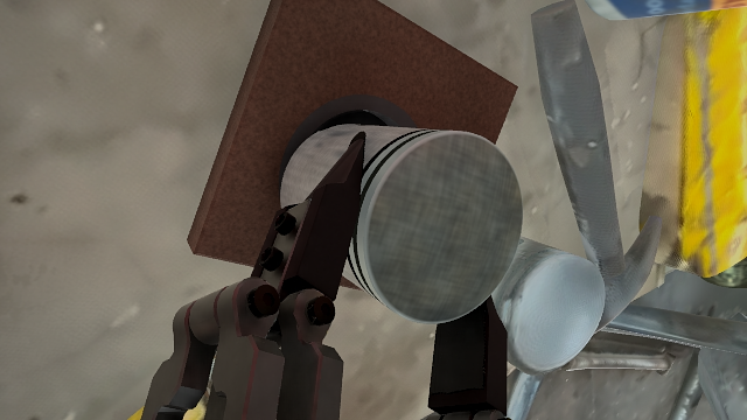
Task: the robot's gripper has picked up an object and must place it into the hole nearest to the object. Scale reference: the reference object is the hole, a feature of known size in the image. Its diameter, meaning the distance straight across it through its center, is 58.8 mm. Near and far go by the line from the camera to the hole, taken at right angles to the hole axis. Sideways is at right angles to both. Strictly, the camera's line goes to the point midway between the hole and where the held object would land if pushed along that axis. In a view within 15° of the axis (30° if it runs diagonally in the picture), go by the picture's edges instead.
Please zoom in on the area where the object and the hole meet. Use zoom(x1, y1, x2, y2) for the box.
zoom(180, 30, 520, 370)
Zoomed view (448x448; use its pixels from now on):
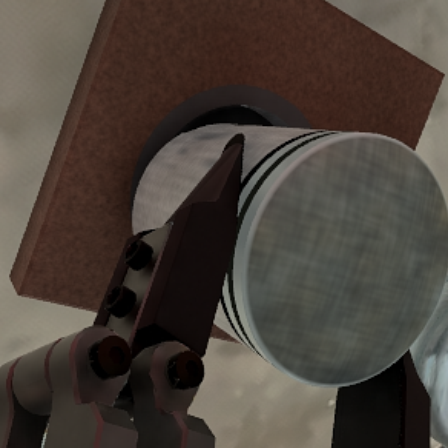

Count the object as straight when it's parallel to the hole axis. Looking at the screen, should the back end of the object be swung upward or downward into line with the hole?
downward

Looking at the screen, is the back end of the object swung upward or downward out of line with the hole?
upward

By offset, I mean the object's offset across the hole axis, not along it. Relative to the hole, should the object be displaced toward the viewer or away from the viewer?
Away from the viewer

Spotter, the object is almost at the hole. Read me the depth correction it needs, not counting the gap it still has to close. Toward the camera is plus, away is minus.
-7 mm

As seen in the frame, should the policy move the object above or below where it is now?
Above

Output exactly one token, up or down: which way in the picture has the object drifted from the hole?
down
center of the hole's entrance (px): (236, 197)
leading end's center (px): (219, 215)
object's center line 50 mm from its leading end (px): (308, 247)
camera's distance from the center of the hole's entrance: 20.5 cm
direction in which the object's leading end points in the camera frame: [-0.48, -0.18, 0.86]
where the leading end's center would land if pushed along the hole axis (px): (210, 210)
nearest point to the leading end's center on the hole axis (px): (246, 201)
